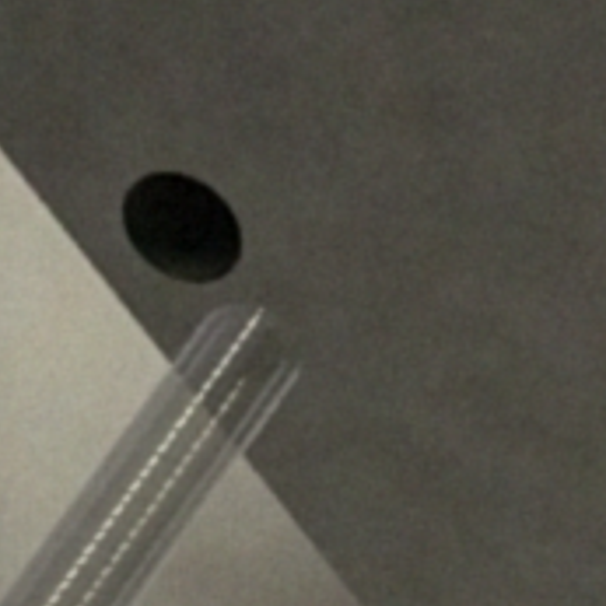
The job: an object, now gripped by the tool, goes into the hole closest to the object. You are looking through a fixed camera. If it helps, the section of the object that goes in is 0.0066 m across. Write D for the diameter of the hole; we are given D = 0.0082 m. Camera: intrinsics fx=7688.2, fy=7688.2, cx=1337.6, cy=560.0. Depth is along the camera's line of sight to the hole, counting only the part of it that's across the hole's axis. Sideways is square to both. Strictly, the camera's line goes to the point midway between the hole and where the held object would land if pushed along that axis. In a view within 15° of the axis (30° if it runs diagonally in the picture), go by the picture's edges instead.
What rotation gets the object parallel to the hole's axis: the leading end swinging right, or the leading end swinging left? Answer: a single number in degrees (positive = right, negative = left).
1
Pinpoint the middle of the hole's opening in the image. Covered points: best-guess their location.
[182, 227]
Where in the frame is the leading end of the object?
[250, 349]
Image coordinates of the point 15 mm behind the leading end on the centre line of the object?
[154, 481]
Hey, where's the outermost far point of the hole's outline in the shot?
[152, 267]
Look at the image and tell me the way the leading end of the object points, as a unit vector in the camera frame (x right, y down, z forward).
[0.27, -0.55, 0.79]
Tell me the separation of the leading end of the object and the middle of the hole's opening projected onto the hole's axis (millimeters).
7.8
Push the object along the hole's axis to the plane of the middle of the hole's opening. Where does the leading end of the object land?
[299, 283]
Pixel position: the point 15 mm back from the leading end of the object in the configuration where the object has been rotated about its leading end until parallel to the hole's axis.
[151, 479]
